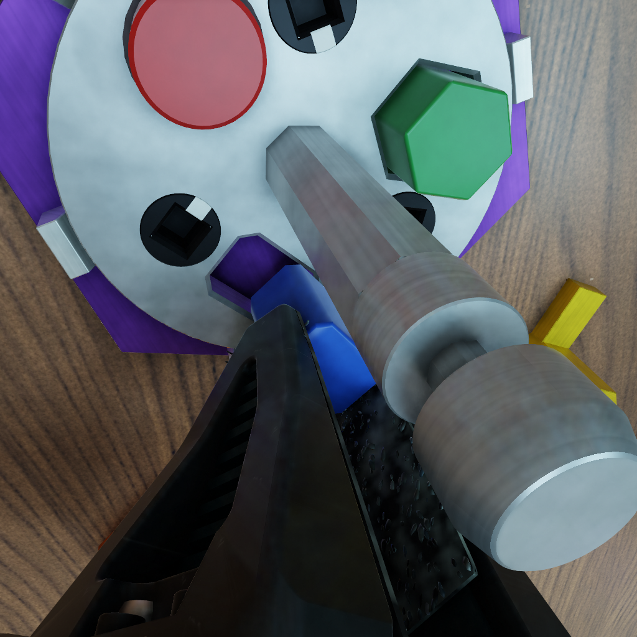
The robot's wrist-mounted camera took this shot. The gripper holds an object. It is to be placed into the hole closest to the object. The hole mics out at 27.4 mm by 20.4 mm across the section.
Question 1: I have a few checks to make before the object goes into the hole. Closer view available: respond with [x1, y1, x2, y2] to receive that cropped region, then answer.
[130, 110, 430, 410]
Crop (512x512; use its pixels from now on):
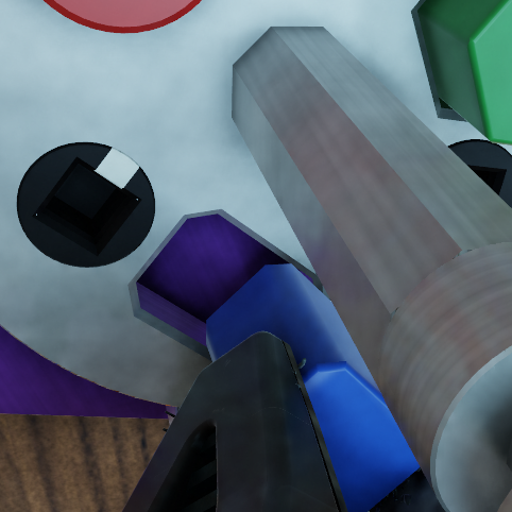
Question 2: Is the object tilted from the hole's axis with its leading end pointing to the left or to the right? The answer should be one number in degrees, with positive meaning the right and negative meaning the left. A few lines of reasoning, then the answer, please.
Leading end at (287, 336)
30 mm back along its center line: (338, 440)
If it were straight, that would be at (334, 445)
The difference has a component of 4.6 px to the right
At about 7.1 px/mm, that's 4.6 / 7.1 = 0.6 mm
Its tail end leans asin(0.6 / 30) = 1° that way, so its leading end points to the left
Answer: -1
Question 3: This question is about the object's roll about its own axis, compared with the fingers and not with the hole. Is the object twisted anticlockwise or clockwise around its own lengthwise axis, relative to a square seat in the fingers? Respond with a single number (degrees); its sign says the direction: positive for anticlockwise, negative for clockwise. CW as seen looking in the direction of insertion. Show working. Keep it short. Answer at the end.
Across its leading end, its midline runs from (246, 373) to (328, 297)
Square in the fingers, that would run from (251, 377) to (323, 293)
So it's rolled about 8° clockwise
Answer: -8
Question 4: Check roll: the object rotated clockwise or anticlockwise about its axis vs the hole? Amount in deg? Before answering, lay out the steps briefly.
Across its leading end, its midline runs from (246, 373) to (328, 297)
Matched to the hole, that would run from (251, 377) to (323, 293)
So it's rolled about 8° clockwise
Answer: 8° clockwise
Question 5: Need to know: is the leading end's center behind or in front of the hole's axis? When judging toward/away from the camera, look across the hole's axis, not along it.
behind
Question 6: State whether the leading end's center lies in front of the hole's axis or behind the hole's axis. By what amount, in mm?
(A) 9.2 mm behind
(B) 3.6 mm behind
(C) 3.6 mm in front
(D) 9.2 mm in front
A
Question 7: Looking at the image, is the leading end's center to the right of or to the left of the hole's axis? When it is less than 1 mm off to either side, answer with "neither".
right
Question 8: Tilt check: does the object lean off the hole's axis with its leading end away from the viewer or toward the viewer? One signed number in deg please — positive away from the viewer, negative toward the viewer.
1
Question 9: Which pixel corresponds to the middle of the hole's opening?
(229, 297)
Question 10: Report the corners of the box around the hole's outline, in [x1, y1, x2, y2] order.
[132, 214, 320, 370]
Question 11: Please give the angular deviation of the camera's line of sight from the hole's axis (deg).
31
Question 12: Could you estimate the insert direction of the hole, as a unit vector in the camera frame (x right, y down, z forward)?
[-0.25, -0.53, 0.81]
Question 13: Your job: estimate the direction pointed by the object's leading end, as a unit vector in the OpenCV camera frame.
[-0.27, -0.51, 0.82]
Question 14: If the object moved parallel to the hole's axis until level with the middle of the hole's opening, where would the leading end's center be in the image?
(282, 326)
